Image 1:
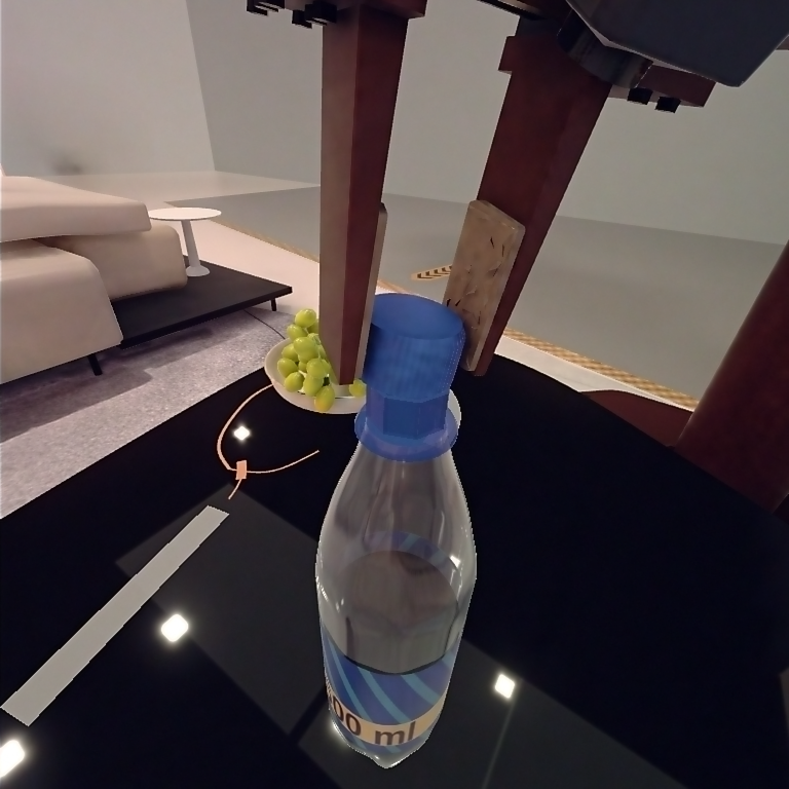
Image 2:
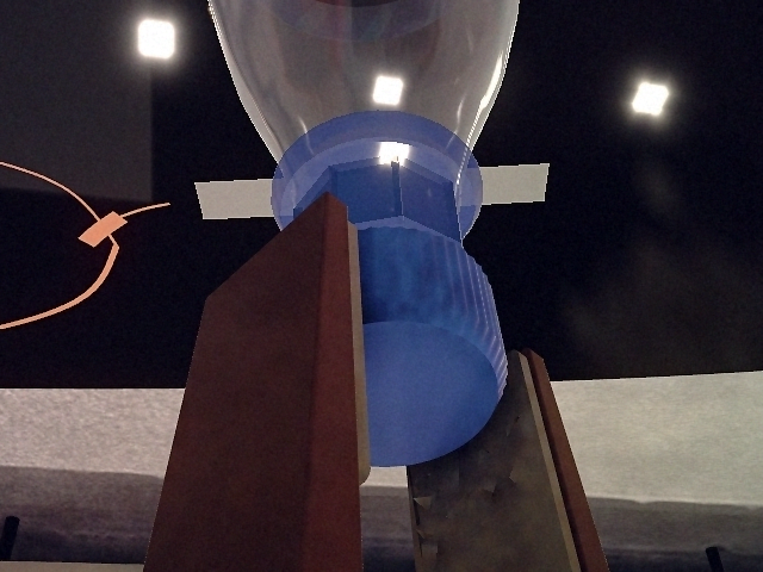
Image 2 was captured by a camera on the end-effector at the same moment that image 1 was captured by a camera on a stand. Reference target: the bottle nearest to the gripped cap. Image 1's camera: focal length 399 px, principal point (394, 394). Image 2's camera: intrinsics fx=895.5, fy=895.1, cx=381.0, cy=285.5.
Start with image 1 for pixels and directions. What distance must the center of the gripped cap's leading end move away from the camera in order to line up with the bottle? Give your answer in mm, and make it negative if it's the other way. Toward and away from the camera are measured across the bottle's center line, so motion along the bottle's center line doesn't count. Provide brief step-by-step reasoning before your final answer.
Image 1: leading end at (401, 365), bottle at (409, 378)
Image 2: leading end at (384, 313), bottle at (382, 280)
Let g be the gap along the axis, d the offset away from image 1's camera, and s the offset to the right in image 1
s ≈ -2.8 mm
In image 1 it looks 3.6 mm out along the axis: 0.86 g + 0.5 d + 0.01 s = 3.6
In image 2 it looks 0.0 mm across the axis (right is positive): -0.96 d - 0.3 s = 0.0
Solving: g = 3.7 mm, d = 0.9 mm
Answer: -0.9
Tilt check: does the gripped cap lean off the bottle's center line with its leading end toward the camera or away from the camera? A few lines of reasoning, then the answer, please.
Leading end at (401, 365)
10 mm back along its center line: (407, 334)
If it were straight, that would be at (403, 333)
The difference has a component of 0.7 px toward the camera
At about 1.52 px/mm, that's 0.7 / 1.52 = 0.5 mm
Its rear end leans asin(0.5 / 10) = 3° that way, so its leading end points away from the camera
Answer: Away
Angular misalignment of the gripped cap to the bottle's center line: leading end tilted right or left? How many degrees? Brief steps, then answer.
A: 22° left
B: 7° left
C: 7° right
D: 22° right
Leading end at (401, 365)
10 mm back along its center line: (407, 334)
If it were straight, that would be at (403, 333)
The difference has a component of 4.6 px right
At about 3.7 px/mm, that's 4.6 / 3.7 = 1.2 mm
Its rear end leans asin(1.2 / 10) = 7° that way, so its leading end points left
Answer: B
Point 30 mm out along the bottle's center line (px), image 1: (418, 274)
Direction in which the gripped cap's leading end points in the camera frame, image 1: [-0.17, 0.80, 0.58]
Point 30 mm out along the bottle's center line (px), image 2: (394, 471)
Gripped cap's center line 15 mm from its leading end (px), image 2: (390, 393)
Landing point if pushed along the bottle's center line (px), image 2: (383, 293)
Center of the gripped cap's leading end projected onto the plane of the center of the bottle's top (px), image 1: (400, 376)
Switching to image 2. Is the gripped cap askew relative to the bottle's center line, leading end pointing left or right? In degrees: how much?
0°
